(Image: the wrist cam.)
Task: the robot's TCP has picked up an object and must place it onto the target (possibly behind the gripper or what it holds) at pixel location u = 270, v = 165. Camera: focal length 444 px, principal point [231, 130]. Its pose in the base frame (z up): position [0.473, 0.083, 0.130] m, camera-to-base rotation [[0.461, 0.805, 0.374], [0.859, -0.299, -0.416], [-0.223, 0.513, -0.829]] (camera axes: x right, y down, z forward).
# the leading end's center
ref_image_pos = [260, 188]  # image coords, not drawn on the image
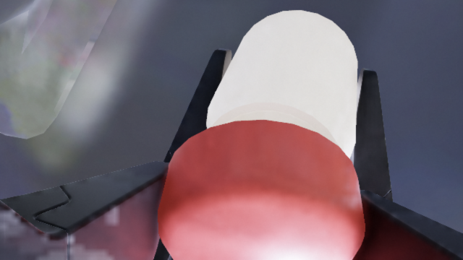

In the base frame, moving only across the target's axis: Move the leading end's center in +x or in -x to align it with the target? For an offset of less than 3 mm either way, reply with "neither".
neither
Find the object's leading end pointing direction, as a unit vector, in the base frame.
[-0.26, -0.02, -0.97]
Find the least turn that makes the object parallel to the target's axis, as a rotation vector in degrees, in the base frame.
[1, -15, 0]
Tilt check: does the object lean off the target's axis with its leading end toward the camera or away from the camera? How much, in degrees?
11° toward
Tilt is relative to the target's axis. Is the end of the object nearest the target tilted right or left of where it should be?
left
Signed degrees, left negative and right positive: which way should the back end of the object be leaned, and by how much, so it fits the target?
-10°
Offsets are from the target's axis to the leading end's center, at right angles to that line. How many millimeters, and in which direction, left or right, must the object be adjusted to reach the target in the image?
0.8 mm, right
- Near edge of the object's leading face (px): [281, 121]
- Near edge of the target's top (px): [286, 104]
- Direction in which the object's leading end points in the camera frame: [0.08, -0.70, 0.71]
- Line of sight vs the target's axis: 37°
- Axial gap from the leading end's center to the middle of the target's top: 9.2 mm
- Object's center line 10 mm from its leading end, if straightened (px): [252, 219]
